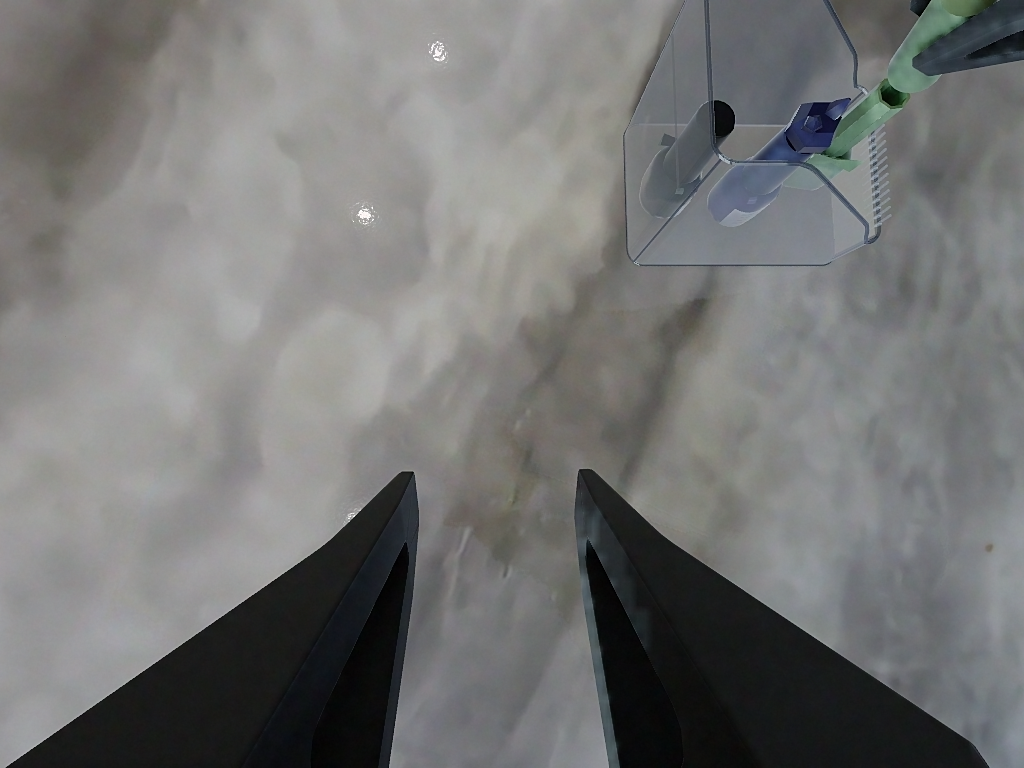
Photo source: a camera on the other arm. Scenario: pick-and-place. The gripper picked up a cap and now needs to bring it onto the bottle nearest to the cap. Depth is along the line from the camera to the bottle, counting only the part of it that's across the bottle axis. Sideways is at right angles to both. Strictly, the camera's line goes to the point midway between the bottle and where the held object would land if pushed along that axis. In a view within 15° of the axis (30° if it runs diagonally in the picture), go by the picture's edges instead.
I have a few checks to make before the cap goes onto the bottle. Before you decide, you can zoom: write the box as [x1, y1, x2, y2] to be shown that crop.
[770, 0, 1020, 250]
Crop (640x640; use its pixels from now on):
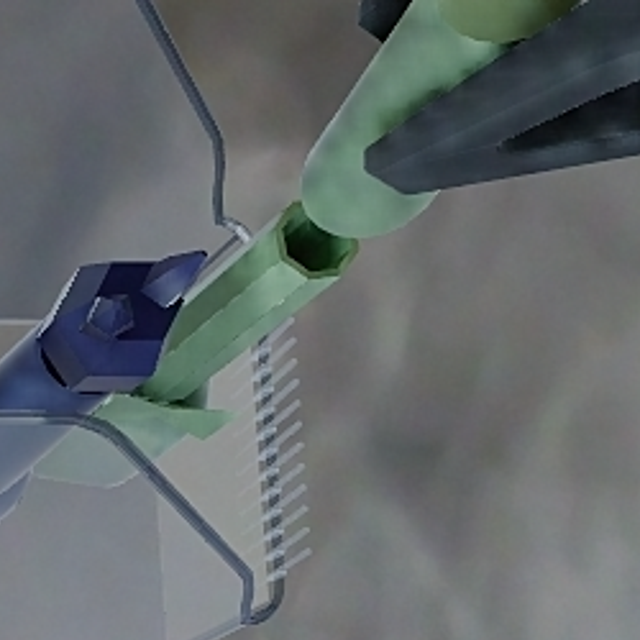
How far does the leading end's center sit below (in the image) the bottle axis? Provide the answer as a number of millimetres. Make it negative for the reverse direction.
-2.2
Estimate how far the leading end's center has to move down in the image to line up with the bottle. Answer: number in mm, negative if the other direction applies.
2.2
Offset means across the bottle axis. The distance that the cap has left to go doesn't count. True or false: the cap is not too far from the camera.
True
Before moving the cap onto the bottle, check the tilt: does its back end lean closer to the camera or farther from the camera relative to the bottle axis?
closer
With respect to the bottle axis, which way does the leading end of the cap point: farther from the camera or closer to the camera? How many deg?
18° farther
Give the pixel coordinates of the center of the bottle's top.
(316, 238)
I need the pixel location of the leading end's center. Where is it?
(369, 177)
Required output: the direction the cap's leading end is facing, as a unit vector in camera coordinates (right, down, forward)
[0.31, 0.01, 0.95]
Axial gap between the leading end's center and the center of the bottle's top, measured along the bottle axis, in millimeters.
14.8 mm
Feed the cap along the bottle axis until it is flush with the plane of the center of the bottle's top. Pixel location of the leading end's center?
(304, 232)
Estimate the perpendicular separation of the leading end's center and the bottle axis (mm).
2.4
